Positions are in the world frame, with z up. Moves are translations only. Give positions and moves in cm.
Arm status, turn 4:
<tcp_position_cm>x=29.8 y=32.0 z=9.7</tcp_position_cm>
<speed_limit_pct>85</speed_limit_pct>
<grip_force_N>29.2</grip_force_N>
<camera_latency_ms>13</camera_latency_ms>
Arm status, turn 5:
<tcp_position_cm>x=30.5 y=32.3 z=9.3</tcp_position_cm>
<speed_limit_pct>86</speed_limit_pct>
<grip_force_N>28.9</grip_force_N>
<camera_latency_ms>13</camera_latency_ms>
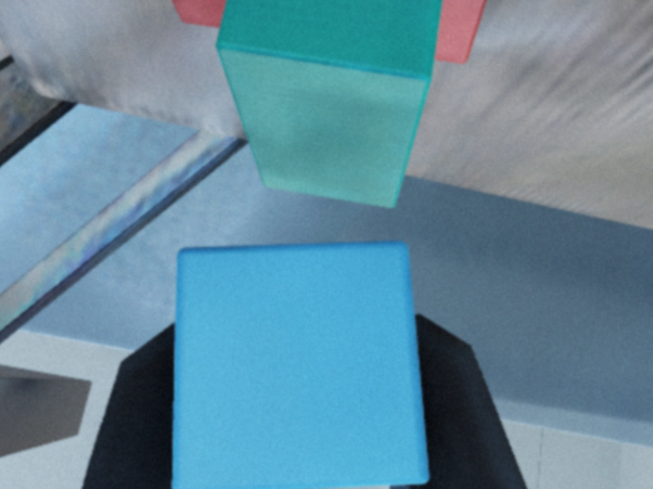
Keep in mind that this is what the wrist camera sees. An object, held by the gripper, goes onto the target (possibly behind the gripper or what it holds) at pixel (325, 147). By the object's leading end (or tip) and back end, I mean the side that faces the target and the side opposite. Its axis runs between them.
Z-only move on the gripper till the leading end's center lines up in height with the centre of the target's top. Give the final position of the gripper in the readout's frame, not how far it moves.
x=30.5 y=32.3 z=6.8
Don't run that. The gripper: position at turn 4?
x=29.8 y=32.0 z=9.7
